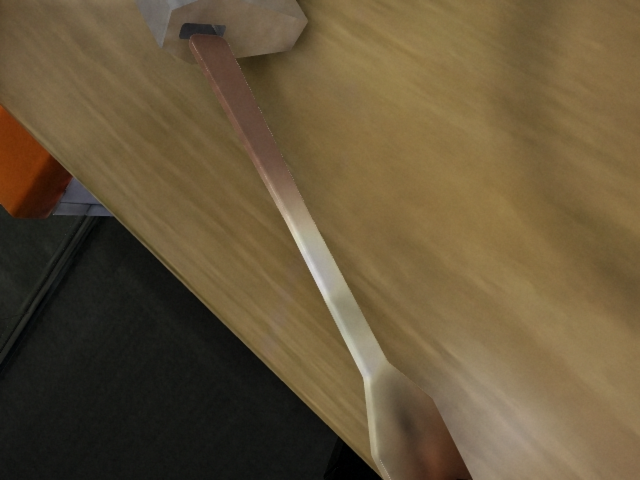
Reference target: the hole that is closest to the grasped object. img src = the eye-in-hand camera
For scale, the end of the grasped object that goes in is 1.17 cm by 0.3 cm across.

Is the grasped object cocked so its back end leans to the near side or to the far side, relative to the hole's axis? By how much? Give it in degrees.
Near side, 2°
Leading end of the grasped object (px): [205, 37]
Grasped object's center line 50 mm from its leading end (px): [282, 187]
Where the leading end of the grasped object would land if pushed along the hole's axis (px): [200, 29]
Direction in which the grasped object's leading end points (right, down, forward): [-0.46, -0.88, 0.12]
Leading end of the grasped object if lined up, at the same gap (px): [207, 40]
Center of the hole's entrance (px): [203, 32]
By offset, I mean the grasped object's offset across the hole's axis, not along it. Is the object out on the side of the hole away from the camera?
No
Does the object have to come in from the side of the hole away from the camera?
No
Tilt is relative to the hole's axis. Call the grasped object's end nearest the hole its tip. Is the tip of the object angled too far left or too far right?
Too far right
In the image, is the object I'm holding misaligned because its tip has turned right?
Yes
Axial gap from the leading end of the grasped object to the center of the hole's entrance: 2.9 mm
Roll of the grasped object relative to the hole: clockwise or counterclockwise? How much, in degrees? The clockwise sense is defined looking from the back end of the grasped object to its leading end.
Counterclockwise, 1°
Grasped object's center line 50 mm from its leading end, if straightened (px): [289, 185]
